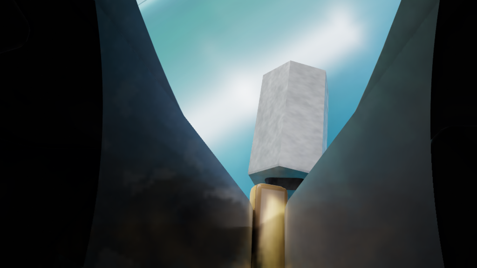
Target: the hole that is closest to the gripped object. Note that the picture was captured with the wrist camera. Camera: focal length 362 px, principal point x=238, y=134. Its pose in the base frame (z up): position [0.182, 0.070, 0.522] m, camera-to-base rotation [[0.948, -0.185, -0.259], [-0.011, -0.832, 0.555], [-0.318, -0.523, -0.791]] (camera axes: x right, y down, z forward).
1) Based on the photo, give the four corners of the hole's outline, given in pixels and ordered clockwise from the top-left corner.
x=262, y=177, x=306, y=178, x=310, y=190, x=269, y=189
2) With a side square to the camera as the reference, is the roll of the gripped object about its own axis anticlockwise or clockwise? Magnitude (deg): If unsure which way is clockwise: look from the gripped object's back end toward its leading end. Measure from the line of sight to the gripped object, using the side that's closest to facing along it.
21° clockwise
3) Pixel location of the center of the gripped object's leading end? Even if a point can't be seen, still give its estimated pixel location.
x=269, y=187
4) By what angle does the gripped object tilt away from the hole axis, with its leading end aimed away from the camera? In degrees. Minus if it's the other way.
-3
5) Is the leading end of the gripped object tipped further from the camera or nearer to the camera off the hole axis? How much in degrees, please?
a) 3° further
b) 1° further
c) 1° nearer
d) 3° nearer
d
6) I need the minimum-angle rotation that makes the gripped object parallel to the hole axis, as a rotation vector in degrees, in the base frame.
[-4, 1, -4]
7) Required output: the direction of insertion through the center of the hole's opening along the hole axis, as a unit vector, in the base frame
[0.17, 0.98, 0.00]
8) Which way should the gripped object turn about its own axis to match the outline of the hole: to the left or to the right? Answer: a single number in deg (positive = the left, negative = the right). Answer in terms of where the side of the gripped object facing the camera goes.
+35
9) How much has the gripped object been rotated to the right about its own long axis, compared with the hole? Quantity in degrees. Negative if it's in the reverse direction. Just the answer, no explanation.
+35
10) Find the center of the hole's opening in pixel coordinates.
x=286, y=184
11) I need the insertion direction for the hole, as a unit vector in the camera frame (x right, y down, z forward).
[0.15, -0.85, 0.50]
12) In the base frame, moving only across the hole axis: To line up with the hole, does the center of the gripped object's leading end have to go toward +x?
yes
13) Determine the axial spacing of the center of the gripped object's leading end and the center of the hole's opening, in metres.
0.0033
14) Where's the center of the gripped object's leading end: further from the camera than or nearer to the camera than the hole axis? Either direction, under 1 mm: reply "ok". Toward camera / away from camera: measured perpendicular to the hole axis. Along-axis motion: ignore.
nearer
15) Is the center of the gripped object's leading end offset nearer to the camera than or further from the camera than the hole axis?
nearer
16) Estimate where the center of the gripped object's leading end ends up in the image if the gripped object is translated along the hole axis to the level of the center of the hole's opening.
x=270, y=176
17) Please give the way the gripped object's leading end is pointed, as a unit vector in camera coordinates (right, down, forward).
[0.07, -0.88, 0.46]
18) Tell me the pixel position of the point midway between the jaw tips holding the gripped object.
x=266, y=223
